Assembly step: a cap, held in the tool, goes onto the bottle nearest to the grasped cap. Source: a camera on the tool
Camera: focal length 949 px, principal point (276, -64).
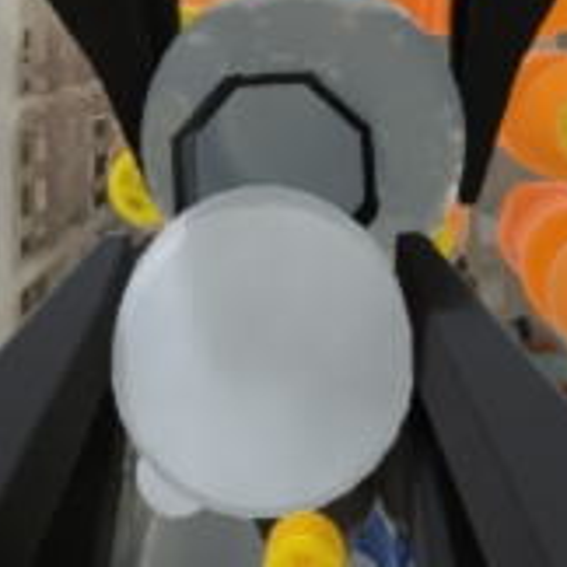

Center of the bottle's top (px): (272, 176)
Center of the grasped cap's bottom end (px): (263, 323)
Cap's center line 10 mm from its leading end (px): (262, 355)
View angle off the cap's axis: 17°
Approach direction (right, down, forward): [0.09, 0.10, 0.99]
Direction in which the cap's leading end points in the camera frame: [-0.01, 0.09, 1.00]
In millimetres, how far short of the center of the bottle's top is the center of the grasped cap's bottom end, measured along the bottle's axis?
Unclear when looking along the axis: probably 0 to 7 mm. A side view would help.
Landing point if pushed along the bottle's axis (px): (267, 313)
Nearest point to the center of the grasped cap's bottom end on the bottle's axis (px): (269, 181)
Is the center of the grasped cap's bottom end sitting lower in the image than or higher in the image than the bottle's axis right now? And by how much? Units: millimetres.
Lower, 15.1 mm
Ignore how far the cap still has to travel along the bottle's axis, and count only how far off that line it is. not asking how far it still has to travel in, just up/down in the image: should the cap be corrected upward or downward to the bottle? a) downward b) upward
b
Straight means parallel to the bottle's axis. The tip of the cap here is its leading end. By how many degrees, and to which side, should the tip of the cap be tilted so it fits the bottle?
5° to the right
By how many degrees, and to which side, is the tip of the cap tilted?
5° to the left
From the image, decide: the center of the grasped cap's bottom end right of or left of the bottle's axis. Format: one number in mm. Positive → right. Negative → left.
-0.6
